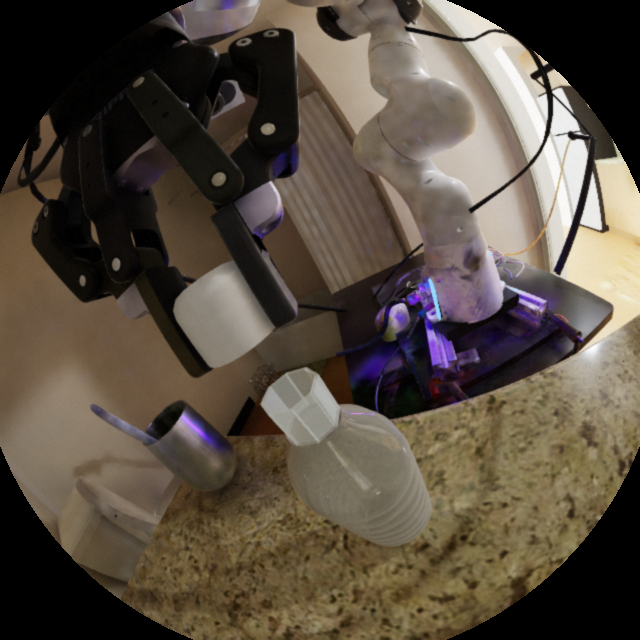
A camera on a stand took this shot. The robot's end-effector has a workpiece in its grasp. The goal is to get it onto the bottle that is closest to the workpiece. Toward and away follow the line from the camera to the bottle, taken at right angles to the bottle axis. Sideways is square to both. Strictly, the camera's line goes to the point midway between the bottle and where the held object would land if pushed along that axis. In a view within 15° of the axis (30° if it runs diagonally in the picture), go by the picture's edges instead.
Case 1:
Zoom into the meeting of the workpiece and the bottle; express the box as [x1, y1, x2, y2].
[130, 280, 370, 520]
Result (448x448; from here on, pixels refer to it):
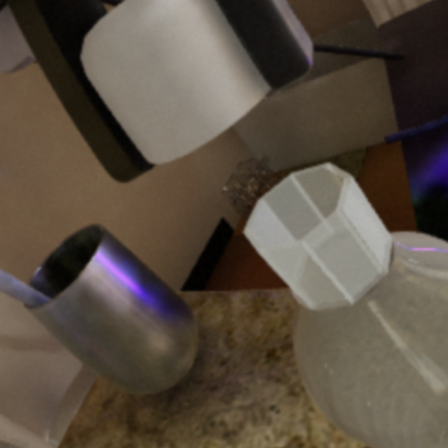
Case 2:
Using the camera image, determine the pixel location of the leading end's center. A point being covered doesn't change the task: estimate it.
[212, 110]
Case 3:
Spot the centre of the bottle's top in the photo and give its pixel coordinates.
[295, 205]
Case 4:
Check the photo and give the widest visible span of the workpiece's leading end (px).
164 px
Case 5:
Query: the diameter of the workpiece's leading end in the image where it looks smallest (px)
41 px
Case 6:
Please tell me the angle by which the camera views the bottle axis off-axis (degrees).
59 degrees
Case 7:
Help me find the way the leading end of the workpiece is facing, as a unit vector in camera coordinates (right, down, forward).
[0.47, 0.81, 0.34]
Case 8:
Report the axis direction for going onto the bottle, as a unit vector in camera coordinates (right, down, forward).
[0.45, 0.82, 0.35]
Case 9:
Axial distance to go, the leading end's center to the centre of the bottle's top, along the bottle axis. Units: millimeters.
22.4 mm
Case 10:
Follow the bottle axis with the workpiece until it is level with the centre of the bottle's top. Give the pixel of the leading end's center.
[279, 202]
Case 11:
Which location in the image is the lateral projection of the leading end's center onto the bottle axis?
[226, 108]
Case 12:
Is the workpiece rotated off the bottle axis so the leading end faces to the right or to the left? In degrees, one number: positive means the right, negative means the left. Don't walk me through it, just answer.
+1
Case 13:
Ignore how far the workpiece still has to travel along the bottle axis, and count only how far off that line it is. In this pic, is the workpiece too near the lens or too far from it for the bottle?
Too far
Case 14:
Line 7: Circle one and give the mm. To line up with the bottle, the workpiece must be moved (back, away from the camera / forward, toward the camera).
Forward, toward the camera, 4.2 mm
